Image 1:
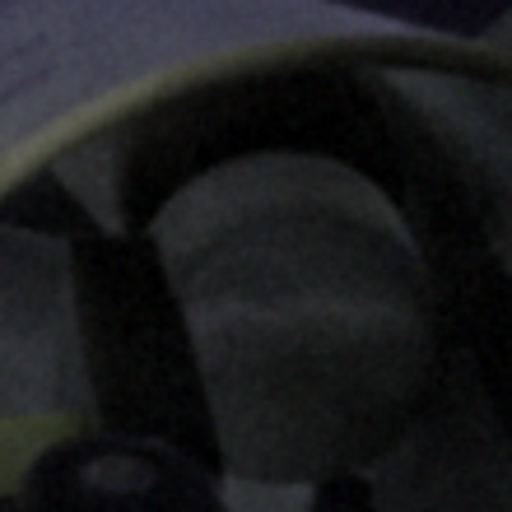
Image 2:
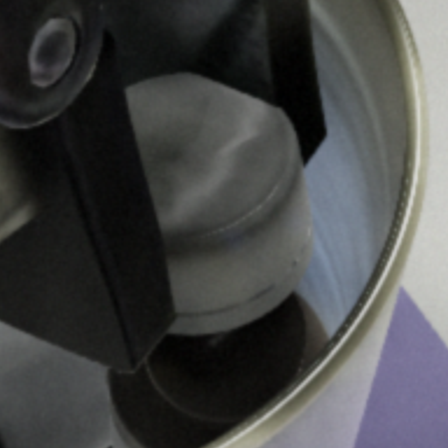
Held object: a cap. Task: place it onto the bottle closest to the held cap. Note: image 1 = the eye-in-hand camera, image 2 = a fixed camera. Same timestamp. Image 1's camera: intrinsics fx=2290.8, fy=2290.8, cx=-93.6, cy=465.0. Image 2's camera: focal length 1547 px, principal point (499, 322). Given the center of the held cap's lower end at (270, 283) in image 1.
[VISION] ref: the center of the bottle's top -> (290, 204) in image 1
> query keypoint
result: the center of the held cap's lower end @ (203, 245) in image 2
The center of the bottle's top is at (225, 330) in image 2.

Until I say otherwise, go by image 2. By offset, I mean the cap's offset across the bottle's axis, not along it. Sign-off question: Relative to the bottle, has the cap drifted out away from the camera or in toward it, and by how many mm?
Out away from the camera, 5 mm
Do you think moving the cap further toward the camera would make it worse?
No
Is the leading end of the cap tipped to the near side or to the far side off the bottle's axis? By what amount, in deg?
near side, 9°
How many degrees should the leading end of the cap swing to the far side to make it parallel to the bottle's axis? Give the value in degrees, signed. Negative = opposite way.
9
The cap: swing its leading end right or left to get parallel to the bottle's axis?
left
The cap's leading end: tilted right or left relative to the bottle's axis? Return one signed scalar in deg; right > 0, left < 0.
10
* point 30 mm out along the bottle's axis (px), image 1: (393, 274)
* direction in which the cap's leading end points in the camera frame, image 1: [-0.01, -0.47, 0.88]
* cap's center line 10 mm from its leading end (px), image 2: (187, 179)
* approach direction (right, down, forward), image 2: [-0.19, 0.43, 0.88]
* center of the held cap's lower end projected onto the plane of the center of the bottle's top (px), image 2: (201, 284)
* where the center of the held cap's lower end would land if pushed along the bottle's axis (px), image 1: (247, 263)
